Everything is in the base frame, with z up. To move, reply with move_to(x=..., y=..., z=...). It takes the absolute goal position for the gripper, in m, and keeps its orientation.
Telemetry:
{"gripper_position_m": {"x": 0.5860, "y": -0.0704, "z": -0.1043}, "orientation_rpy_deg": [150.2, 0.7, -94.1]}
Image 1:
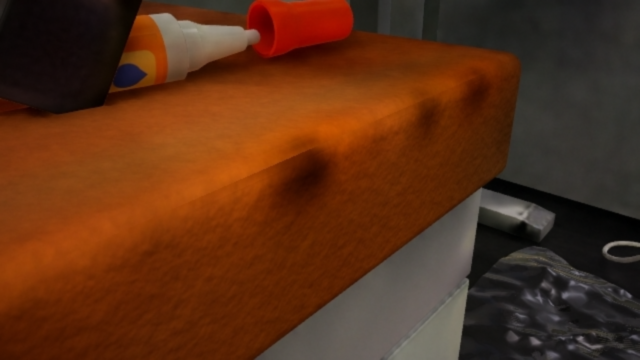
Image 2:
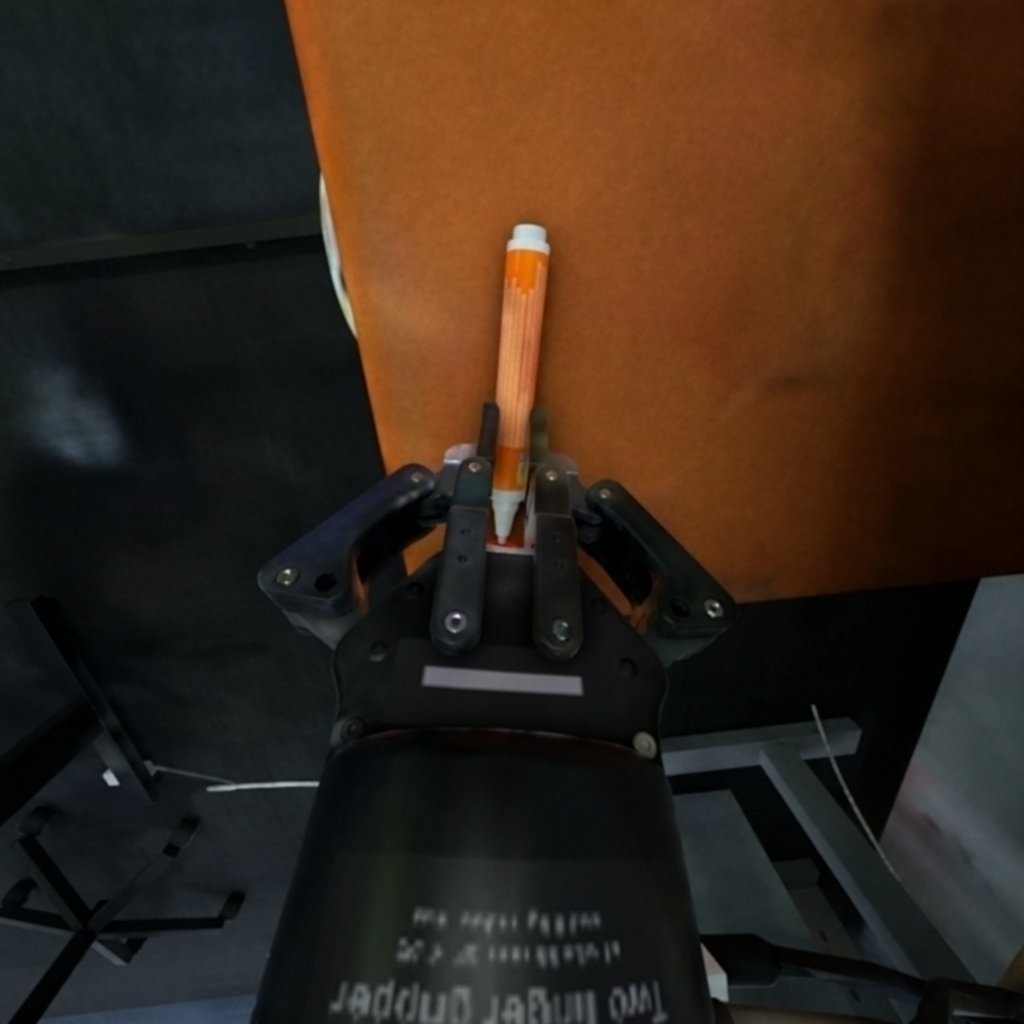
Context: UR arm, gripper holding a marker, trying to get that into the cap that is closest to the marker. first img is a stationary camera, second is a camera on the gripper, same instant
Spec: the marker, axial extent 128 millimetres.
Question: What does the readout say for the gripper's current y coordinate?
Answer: -0.0704 m

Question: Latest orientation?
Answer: [150.2, 0.7, -94.1]
